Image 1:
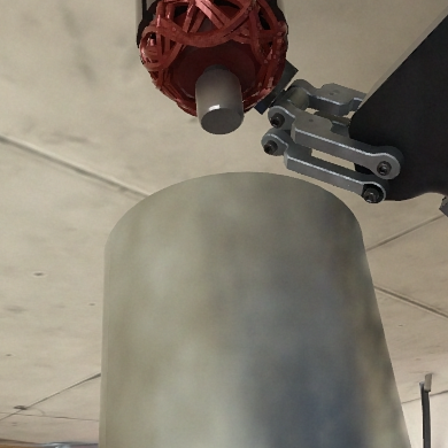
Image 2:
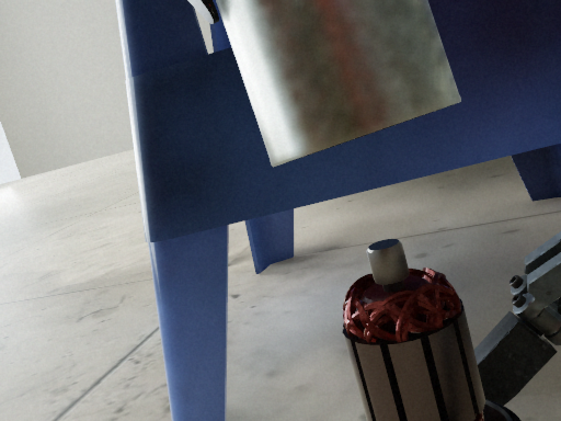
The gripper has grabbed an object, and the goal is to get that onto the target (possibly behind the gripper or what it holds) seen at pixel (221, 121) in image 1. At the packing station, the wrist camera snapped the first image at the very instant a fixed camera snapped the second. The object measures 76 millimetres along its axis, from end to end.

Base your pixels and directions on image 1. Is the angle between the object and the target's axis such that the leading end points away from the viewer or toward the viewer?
Away
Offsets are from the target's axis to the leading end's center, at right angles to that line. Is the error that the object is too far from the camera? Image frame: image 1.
Yes
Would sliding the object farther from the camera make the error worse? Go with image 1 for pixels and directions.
Yes
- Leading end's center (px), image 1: (234, 260)
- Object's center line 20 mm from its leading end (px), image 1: (242, 336)
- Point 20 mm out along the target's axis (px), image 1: (228, 190)
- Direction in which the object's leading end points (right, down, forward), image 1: [-0.10, -0.85, 0.52]
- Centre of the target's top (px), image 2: (383, 244)
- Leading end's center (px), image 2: (364, 135)
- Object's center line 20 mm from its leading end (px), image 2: (343, 71)
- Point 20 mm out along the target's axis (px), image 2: (368, 184)
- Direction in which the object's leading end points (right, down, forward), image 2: [0.33, 0.94, 0.06]
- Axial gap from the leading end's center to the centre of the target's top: 35.7 mm
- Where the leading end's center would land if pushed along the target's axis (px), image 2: (392, 246)
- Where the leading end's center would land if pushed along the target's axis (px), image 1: (222, 134)
